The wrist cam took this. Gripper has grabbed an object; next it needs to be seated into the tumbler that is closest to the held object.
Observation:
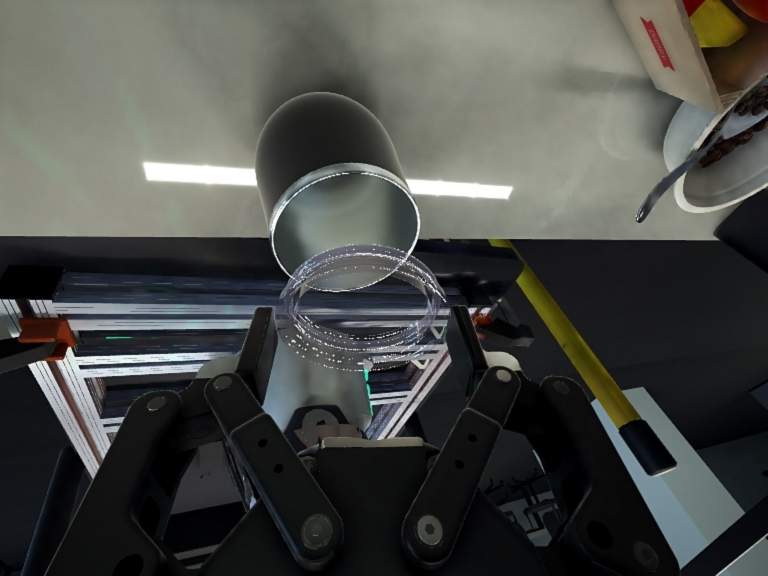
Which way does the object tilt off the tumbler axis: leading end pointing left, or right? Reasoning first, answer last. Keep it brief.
Leading end at [363, 298]
10 mm back along its center line: [363, 314]
If it were straight, that would be at [368, 314]
The difference has a component of 4.5 px left
At about 2.18 px/mm, that's 4.5 / 2.18 = 2.1 mm
Its back end leans asin(2.1 / 10) = 12° that way, so its leading end points right
Answer: Right
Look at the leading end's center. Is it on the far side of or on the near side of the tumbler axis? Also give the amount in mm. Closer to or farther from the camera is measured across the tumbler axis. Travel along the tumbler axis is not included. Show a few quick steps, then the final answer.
Leading end at [363, 298], tumbler at [348, 239]
Gap along the axis ≈ 33.6 mm
Pushed straight in, it lands at [349, 252]
Its miss has a component of 12.6 px to the far side
Scale that way ≈ 1.43 px/mm
Offset = 12.6 / 1.43 = 8.8 mm
Answer: 8.8 mm to the far side
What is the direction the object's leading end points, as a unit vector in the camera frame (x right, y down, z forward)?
[-0.05, -0.74, 0.67]
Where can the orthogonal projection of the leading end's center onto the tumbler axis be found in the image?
[363, 285]
